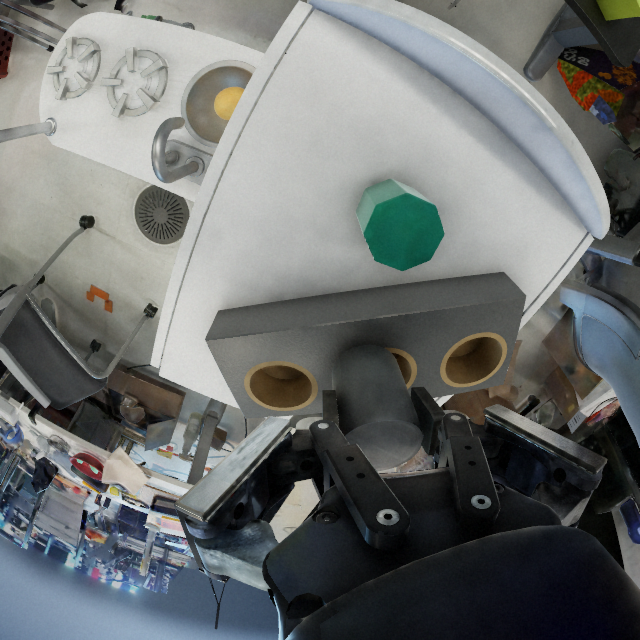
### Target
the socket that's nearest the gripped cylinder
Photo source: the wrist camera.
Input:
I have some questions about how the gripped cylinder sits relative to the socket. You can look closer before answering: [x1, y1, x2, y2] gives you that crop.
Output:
[260, 260, 460, 460]
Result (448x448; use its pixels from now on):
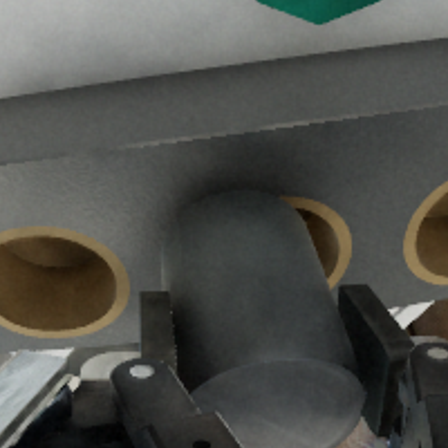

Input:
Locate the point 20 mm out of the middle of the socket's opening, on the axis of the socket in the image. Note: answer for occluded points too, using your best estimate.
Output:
(277, 312)

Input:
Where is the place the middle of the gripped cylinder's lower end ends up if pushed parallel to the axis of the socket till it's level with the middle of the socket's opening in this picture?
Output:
(233, 239)

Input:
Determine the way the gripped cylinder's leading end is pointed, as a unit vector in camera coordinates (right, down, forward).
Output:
[-0.01, -0.48, 0.88]

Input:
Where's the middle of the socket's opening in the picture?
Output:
(268, 261)

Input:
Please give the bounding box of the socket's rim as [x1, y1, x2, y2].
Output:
[195, 206, 339, 308]

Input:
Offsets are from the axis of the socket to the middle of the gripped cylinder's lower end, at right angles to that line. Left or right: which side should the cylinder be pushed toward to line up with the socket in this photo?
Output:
right

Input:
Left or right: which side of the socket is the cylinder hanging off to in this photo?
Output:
left

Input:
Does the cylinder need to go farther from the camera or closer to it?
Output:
Farther from the camera, by 11.7 mm.

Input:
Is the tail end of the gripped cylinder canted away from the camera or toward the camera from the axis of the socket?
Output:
toward

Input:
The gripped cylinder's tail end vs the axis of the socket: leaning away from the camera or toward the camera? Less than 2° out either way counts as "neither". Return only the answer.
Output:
toward

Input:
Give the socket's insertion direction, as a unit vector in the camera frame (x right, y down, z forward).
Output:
[0.01, -0.58, 0.82]

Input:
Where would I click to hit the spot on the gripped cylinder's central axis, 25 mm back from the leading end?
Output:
(247, 310)

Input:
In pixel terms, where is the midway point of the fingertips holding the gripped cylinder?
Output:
(253, 323)

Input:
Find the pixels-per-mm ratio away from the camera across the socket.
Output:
2.3

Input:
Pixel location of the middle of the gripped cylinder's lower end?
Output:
(235, 250)

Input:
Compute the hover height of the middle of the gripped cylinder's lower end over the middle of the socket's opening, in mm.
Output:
4.6 mm
